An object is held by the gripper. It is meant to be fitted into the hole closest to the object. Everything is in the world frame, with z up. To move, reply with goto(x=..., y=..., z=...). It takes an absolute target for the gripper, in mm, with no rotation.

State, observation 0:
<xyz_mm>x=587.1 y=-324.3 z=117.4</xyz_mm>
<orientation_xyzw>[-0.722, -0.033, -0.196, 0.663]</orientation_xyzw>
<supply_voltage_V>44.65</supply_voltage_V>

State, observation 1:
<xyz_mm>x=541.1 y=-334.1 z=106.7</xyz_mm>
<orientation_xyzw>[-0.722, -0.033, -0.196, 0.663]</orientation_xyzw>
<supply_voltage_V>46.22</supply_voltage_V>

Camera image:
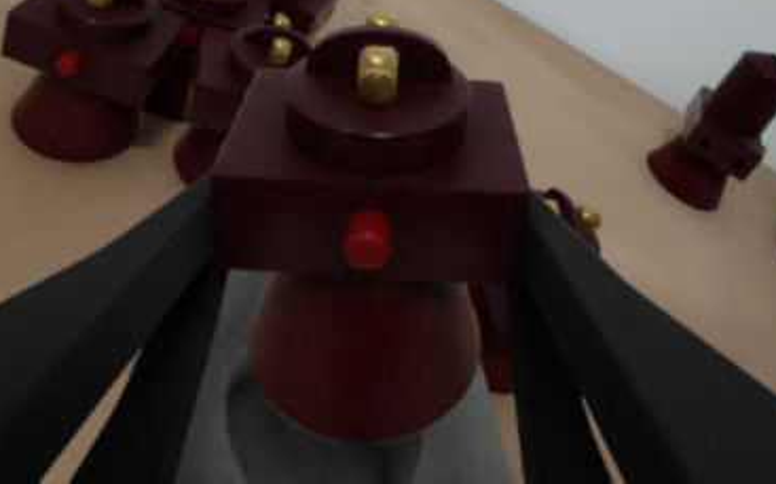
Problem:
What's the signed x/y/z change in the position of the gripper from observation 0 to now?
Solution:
x=-46.0 y=-9.8 z=-10.7

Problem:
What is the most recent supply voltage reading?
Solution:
46.22 V

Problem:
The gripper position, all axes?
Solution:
x=541.1 y=-334.1 z=106.7

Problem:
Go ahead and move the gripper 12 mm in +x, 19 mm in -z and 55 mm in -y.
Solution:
goto(x=553.1, y=-389.1, z=87.7)

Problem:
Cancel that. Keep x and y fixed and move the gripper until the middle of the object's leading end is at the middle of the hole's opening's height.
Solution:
goto(x=541.1, y=-334.1, z=72.9)
